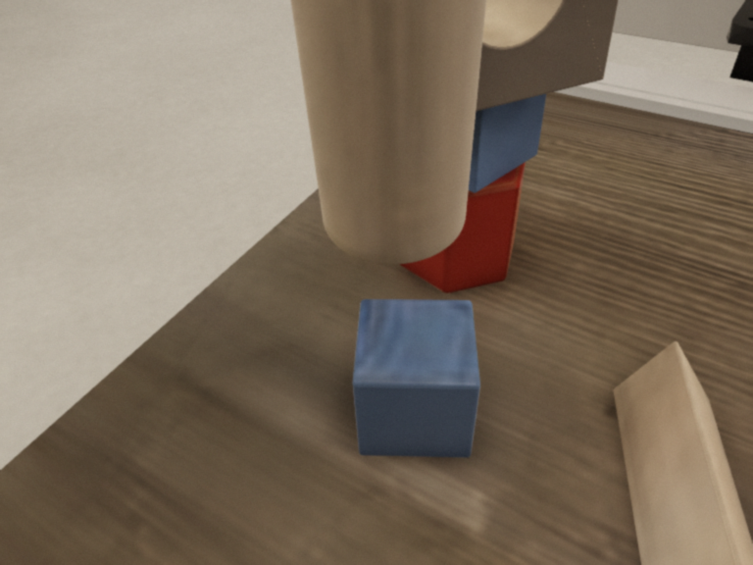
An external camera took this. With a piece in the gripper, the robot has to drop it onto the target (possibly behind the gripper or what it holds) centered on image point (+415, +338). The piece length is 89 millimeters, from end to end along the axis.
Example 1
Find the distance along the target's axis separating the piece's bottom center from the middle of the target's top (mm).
36.7 mm

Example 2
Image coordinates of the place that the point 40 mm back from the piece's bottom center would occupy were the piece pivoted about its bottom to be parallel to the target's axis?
(390, 7)

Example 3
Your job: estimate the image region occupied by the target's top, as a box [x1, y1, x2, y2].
[351, 297, 481, 386]

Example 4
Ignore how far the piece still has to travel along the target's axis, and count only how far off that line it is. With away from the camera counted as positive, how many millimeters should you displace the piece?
-0.6 mm

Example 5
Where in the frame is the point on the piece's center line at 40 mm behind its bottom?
(389, 20)

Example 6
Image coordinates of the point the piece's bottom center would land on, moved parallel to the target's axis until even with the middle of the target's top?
(395, 336)

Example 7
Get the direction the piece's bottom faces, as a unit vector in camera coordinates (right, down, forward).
[0.04, 0.65, 0.75]

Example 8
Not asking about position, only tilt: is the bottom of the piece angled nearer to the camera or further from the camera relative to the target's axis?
further

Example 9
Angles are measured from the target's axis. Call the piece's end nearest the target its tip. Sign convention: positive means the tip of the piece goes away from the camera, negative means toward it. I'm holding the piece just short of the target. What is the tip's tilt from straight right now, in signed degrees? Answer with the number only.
7

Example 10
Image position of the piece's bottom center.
(393, 212)

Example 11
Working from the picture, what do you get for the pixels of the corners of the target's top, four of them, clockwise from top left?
(359, 297), (472, 298), (481, 386), (351, 383)

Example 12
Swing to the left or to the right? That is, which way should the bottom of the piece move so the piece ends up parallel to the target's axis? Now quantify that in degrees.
0 degrees

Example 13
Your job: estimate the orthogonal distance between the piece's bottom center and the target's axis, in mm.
4.9 mm
